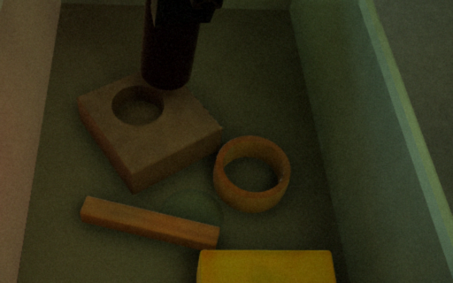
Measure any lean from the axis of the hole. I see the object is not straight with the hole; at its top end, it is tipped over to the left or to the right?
It is tipped to the right.
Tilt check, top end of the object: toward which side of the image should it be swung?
Left
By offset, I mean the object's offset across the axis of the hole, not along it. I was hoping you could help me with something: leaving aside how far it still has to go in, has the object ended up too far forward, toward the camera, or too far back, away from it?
back
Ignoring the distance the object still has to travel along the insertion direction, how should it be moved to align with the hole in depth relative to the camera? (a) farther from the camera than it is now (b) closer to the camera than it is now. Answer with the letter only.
b
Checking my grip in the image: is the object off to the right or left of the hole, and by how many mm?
Right, 15 mm
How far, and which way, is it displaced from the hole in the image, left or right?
15 mm right
